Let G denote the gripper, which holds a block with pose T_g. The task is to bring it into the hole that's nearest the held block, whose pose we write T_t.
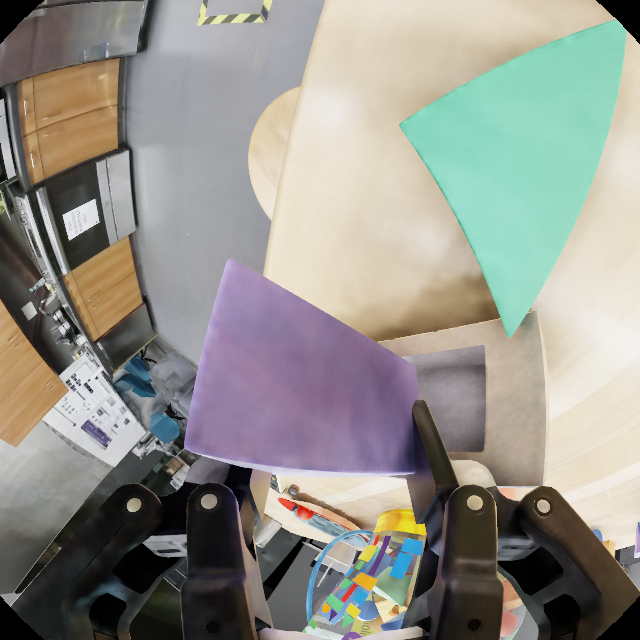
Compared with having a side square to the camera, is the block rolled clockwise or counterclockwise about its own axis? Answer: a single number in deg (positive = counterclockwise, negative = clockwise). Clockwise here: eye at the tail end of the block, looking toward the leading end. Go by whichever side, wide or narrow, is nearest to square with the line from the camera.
14.6
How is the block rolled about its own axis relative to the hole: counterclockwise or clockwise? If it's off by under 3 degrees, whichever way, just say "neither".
Counterclockwise
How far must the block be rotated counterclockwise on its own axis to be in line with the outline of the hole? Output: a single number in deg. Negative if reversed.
-10.7
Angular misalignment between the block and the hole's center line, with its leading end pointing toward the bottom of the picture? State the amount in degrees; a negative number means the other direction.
0.4
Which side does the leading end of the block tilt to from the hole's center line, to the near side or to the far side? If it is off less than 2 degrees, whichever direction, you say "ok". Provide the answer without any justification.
ok
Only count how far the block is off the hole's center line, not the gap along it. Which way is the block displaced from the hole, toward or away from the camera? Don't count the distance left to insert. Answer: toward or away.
away
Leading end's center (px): [339, 431]
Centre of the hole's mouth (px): [396, 401]
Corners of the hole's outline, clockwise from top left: [336, 364], [485, 344], [483, 452], [325, 440]
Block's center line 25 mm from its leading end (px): [291, 421]
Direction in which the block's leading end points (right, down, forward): [0.71, 0.39, 0.59]
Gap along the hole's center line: 13.7 mm
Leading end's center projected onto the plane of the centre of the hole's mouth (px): [359, 435]
